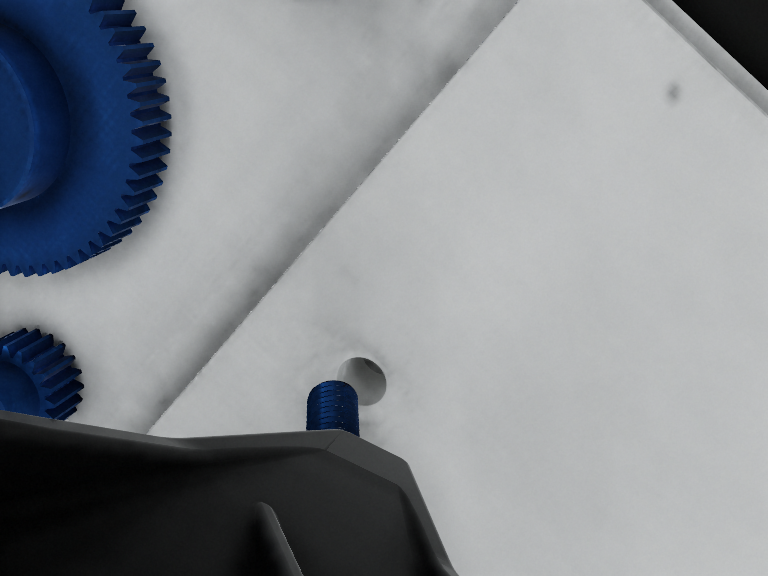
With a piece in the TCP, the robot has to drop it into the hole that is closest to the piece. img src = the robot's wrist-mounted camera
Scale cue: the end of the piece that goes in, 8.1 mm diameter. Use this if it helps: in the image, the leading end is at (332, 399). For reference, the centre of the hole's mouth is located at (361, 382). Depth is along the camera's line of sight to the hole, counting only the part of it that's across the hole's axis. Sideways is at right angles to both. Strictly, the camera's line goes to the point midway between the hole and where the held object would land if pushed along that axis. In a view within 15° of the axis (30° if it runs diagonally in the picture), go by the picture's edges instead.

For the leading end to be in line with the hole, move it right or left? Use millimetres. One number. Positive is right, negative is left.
1.9
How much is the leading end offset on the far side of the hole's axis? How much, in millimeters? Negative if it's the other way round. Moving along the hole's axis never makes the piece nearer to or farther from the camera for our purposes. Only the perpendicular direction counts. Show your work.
Leading end at (332, 399), hole at (361, 382)
Gap along the axis ≈ 11.1 mm
Pushed straight in, it lands at (354, 372)
Its miss has a component of 3.2 px towards the camera
Scale that way ≈ 5.04 px/mm
Offset = 3.2 / 5.04 = 0.6 mm
Final answer: -0.6
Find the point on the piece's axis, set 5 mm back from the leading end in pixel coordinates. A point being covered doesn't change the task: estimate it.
(332, 418)
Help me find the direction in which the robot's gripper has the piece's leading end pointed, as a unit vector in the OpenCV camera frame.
[-0.05, -0.50, 0.86]
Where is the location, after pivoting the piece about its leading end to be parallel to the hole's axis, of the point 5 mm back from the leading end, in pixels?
(321, 412)
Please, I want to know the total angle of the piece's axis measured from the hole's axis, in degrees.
23 deg
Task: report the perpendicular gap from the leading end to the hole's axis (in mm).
2.0 mm
